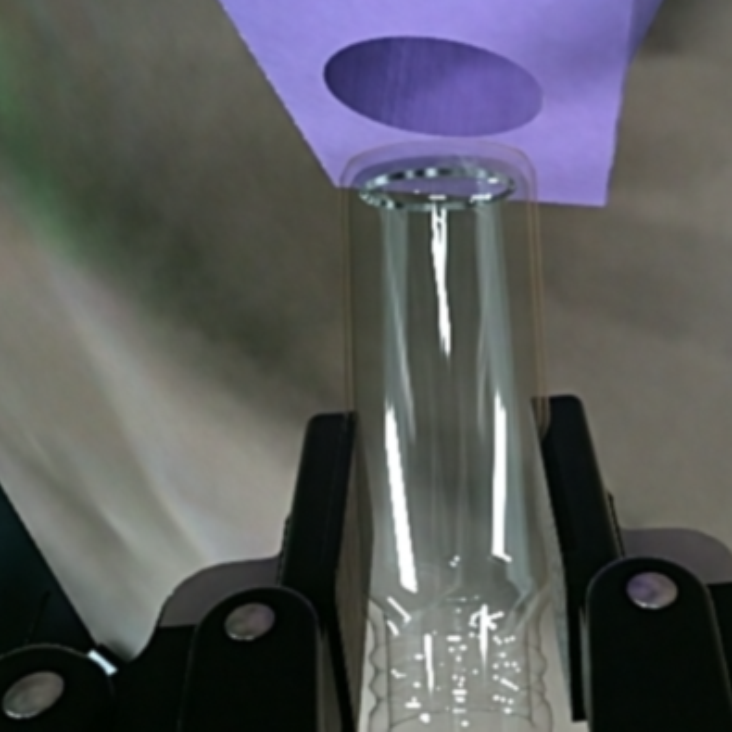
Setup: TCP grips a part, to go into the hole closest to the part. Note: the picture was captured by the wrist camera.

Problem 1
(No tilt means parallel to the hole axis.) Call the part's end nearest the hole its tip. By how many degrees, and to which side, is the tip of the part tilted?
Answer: 9° to the left

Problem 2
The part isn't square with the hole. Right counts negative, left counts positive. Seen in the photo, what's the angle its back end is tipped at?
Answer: -9°

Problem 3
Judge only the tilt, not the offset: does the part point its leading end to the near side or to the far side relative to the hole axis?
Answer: near side

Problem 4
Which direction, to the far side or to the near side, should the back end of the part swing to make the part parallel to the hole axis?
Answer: near side
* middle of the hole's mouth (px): (433, 92)
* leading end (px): (437, 161)
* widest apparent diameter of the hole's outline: 222 px
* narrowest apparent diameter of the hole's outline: 97 px
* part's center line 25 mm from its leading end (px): (444, 344)
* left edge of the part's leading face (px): (342, 164)
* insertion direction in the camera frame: [0.11, -0.96, 0.24]
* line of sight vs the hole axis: 65°
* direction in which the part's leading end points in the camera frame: [-0.04, -0.99, 0.13]
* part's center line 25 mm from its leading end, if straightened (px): (414, 340)
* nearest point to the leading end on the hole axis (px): (424, 160)
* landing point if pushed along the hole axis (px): (445, 93)
